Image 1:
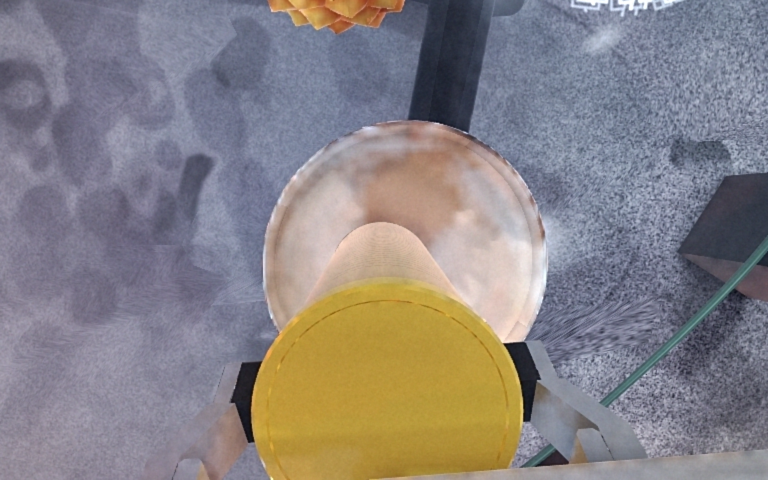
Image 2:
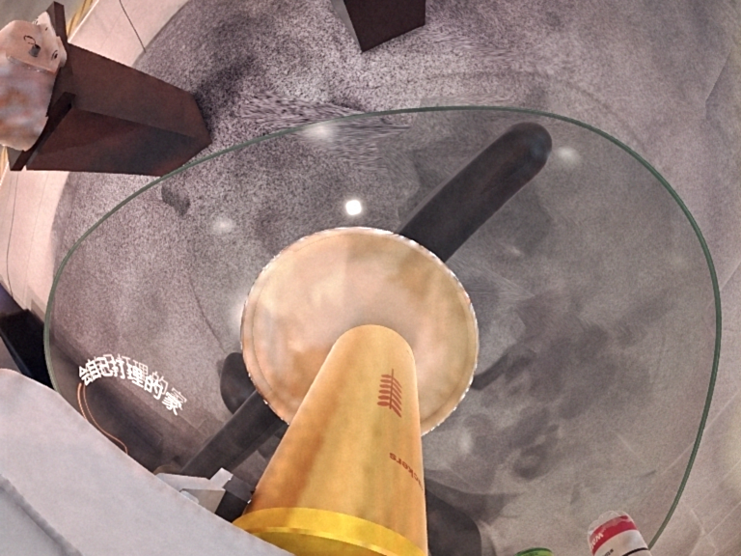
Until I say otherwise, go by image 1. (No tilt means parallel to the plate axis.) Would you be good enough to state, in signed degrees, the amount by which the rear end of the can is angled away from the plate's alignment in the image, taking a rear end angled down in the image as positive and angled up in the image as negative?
+3°

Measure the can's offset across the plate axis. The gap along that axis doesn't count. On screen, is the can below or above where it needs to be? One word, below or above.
below

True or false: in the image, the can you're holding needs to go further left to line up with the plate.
False

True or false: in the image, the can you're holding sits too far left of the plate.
True
